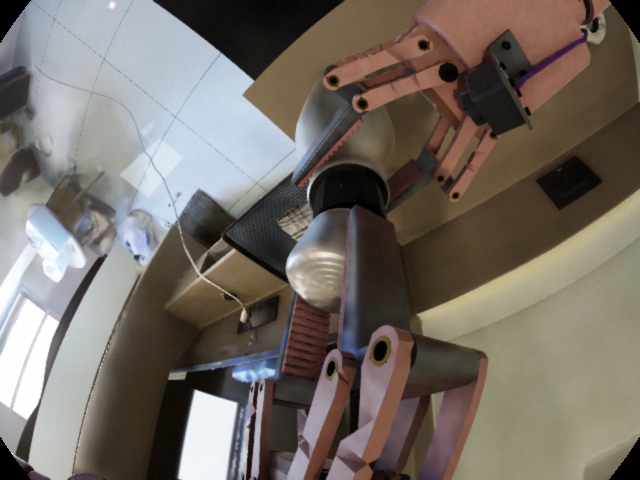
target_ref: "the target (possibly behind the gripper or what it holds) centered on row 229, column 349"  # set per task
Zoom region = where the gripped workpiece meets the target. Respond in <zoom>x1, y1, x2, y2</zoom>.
<zoom>300, 150, 470, 320</zoom>
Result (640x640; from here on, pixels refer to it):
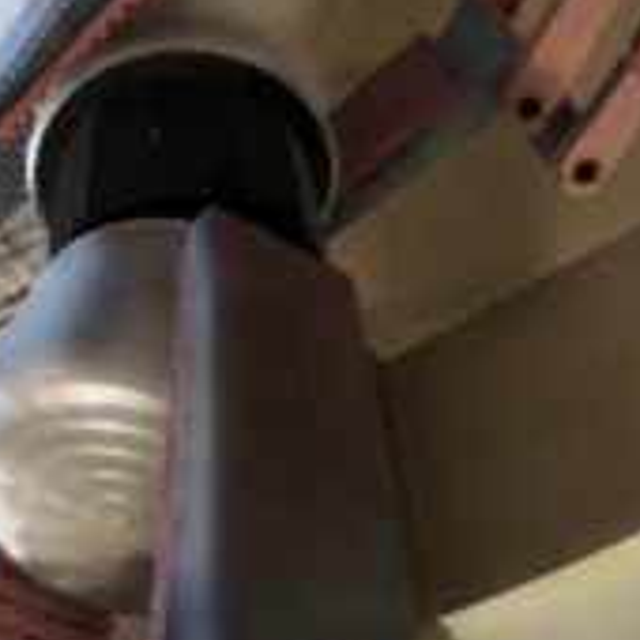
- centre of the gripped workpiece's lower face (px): [185, 354]
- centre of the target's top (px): [188, 300]
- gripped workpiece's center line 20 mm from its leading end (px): [146, 460]
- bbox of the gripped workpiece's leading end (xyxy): [30, 216, 348, 465]
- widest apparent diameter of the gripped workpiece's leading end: 326 px
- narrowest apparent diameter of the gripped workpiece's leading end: 237 px
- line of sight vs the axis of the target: 43°
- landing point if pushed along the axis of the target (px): [184, 323]
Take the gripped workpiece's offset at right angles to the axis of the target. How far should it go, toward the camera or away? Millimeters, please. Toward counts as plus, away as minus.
+4.3 mm
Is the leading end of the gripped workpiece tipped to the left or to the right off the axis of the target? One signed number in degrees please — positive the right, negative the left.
15
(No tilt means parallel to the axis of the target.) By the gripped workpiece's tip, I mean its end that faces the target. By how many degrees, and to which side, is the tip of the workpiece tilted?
15° to the right
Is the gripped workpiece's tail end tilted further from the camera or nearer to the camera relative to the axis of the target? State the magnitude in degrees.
5° nearer
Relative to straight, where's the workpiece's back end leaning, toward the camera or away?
It's leaning toward the camera.
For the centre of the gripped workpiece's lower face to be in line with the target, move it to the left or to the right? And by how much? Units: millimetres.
0.7 mm right
